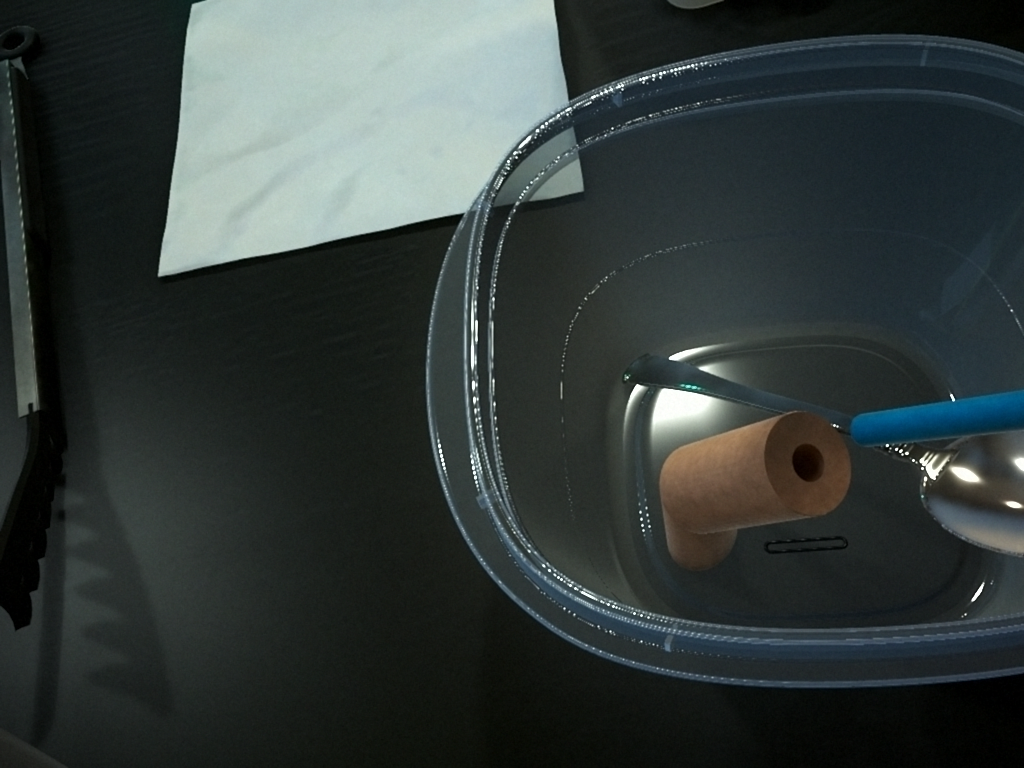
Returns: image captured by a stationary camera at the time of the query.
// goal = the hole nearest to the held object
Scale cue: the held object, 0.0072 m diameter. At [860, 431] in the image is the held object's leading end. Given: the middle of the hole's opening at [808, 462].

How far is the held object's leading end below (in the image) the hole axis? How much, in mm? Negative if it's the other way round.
-3.9

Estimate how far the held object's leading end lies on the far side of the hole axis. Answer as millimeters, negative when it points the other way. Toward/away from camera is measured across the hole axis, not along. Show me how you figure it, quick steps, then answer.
Leading end at [860, 431], hole at [808, 462]
Gap along the axis ≈ 8.1 mm
Pushed straight in, it lands at [836, 437]
Its miss has a component of 33.7 px away from the camera
Scale that way ≈ 3.59 px/mm
Offset = 33.7 / 3.59 = 9.4 mm
Answer: 9.4

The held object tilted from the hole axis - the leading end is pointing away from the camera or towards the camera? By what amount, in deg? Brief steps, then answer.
Leading end at [860, 431]
30 mm back along its center line: [975, 416]
If it were straight, that would be at [968, 402]
The difference has a component of 3.7 px away from the camera
At about 3.87 px/mm, that's 3.7 / 3.87 = 1.0 mm
Its tail end leans asin(1.0 / 30) = 2° that way, so its leading end points towards the camera
Answer: towards, 2°

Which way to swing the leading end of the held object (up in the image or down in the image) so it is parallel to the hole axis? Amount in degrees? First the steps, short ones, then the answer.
Leading end at [860, 431]
30 mm back along its center line: [975, 416]
If it were straight, that would be at [968, 402]
The difference has a component of 15.0 px down in the image
At about 5.32 px/mm, that's 15.0 / 5.32 = 2.8 mm
Its tail end leans asin(2.8 / 30) = 5° that way, so its leading end points up in the image
Answer: down, 5°
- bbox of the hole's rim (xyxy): [792, 443, 824, 482]
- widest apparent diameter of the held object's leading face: 33 px
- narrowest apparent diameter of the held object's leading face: 25 px
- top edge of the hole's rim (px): [802, 443]
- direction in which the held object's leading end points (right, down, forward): [-0.41, 0.13, 0.90]
